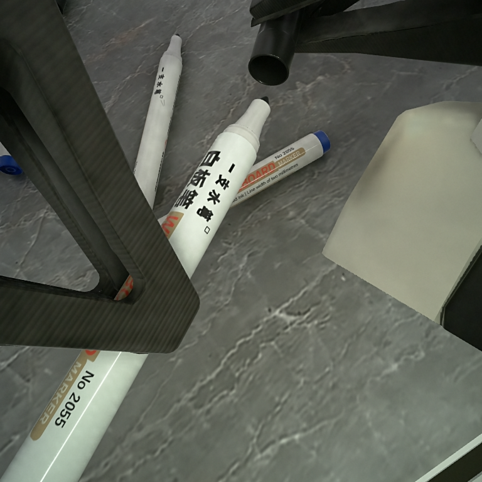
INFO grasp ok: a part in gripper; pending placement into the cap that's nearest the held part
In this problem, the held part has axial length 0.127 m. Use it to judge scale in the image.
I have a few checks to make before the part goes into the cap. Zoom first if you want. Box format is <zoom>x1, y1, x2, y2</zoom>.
<zoom>180, 30, 350, 200</zoom>
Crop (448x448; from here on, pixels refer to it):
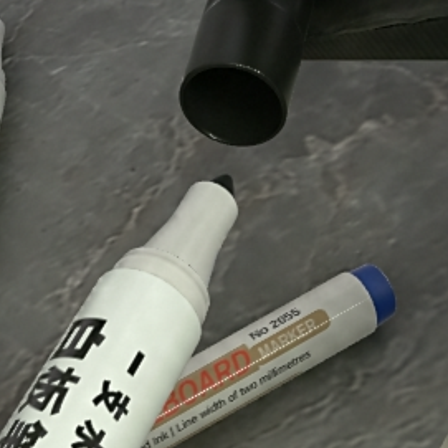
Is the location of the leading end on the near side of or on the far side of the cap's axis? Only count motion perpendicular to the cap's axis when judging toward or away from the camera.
Far side
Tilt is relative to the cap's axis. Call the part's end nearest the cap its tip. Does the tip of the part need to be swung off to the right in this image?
No.
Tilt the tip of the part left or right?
Left
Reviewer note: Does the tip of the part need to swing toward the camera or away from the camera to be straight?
The tip needs to swing 7° toward the camera.
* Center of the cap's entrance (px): (232,107)
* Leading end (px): (228,177)
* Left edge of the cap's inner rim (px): (185,93)
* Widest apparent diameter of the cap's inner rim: 97 px
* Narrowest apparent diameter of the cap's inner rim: 69 px
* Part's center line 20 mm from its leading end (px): (162,289)
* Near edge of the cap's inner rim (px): (241,71)
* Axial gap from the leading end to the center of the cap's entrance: 8 mm
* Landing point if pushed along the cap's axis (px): (242,124)
